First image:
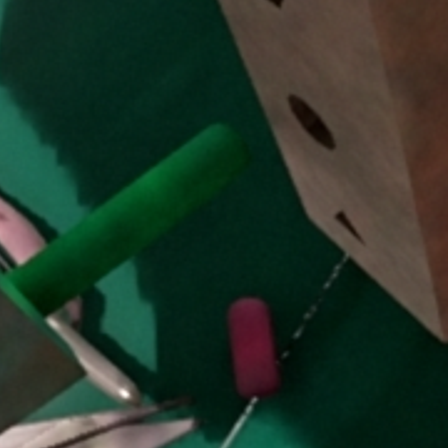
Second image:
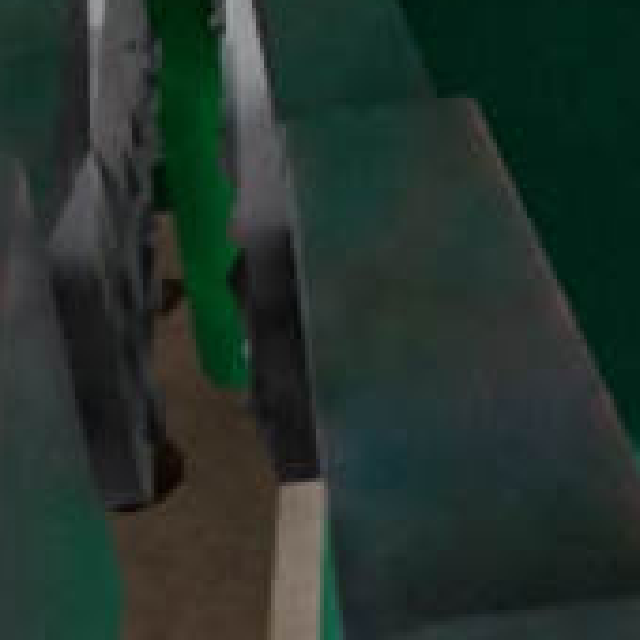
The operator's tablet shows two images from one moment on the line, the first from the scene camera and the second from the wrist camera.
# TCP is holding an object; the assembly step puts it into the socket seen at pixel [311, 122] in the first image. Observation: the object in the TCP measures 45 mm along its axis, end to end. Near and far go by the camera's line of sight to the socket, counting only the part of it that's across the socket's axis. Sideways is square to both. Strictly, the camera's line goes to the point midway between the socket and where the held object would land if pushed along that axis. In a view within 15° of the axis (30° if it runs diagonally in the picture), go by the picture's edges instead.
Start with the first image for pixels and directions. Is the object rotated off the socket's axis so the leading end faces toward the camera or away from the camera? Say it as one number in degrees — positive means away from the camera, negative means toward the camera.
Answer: 1
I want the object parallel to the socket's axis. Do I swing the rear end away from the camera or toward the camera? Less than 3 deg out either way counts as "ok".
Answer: ok
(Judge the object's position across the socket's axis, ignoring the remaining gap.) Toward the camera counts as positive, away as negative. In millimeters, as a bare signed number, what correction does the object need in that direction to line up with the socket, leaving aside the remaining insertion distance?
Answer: 9.3
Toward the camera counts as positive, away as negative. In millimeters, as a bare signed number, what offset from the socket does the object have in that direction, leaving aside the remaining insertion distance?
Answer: -9.3
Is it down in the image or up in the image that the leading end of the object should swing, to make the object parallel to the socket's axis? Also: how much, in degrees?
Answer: 0 deg
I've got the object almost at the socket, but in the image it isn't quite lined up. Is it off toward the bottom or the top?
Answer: top
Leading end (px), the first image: [239, 139]
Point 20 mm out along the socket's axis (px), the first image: [140, 255]
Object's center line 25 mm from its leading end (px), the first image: [41, 285]
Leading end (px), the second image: [244, 368]
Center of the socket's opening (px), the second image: [137, 473]
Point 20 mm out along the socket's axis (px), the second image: [94, 262]
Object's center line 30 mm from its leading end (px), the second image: [192, 27]
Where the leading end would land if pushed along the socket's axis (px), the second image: [250, 413]
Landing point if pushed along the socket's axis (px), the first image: [274, 112]
